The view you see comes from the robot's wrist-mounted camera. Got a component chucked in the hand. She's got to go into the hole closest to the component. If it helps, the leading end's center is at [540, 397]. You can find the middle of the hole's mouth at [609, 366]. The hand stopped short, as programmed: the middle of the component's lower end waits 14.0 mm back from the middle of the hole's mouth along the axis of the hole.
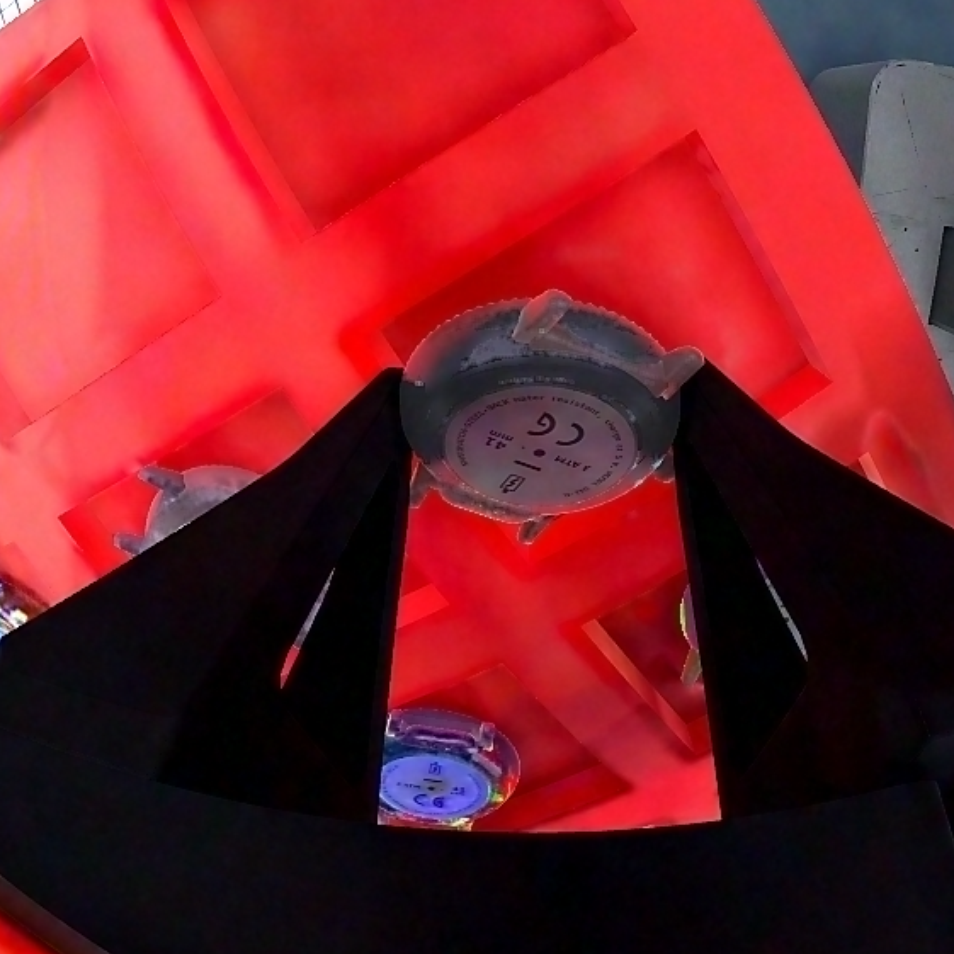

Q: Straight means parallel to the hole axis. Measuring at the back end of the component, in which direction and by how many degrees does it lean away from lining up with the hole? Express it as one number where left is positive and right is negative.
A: +9°
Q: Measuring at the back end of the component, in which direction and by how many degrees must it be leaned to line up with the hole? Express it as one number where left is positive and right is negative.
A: -9°
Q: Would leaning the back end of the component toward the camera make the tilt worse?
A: No
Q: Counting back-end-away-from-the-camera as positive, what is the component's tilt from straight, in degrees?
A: 23 degrees
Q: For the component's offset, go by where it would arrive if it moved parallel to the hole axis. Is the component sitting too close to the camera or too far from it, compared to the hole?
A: Too close
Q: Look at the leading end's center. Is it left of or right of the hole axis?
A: Left
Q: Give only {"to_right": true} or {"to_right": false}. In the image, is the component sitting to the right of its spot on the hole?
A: {"to_right": false}
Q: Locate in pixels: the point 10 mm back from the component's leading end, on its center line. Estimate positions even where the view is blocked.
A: [539, 446]
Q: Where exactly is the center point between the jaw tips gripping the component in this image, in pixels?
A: [539, 390]
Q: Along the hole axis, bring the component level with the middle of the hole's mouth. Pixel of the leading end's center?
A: [536, 367]
